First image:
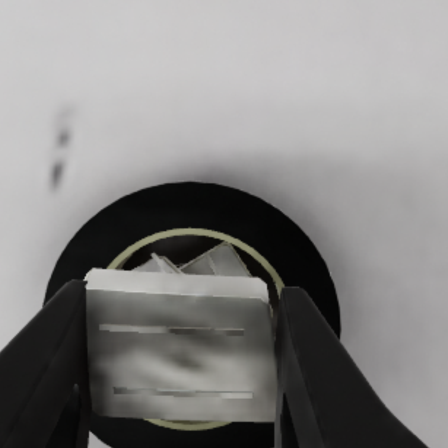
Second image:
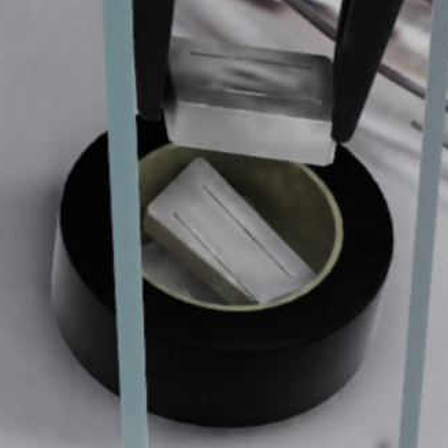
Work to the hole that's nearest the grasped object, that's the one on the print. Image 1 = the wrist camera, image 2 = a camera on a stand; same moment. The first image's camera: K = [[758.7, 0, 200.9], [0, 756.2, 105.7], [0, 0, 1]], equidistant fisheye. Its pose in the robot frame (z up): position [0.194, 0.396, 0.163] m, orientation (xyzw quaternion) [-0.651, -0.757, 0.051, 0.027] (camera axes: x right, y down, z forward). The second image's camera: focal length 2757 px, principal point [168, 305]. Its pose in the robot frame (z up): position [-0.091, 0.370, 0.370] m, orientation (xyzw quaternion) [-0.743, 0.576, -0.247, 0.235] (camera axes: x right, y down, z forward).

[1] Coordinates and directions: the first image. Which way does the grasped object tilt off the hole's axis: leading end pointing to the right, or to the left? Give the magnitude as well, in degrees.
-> 0°
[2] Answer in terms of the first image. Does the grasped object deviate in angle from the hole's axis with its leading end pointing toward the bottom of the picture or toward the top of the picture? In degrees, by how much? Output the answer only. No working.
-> 14° up
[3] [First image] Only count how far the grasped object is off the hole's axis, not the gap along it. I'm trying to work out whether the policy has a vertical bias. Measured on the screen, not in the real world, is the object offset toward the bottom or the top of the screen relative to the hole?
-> Top
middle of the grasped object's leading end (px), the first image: [185, 334]
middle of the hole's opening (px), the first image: [190, 331]
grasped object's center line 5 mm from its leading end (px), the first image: [184, 348]
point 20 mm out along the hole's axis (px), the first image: [185, 354]
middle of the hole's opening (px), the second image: [227, 220]
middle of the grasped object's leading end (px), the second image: [243, 122]
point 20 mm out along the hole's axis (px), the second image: [241, 140]
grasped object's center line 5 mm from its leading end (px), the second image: [247, 96]
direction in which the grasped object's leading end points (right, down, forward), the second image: [-0.11, 0.80, 0.59]
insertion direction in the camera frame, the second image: [-0.10, 0.63, 0.77]
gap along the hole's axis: 29.7 mm
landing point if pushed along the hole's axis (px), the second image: [222, 243]
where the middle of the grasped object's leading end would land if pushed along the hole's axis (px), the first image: [193, 304]
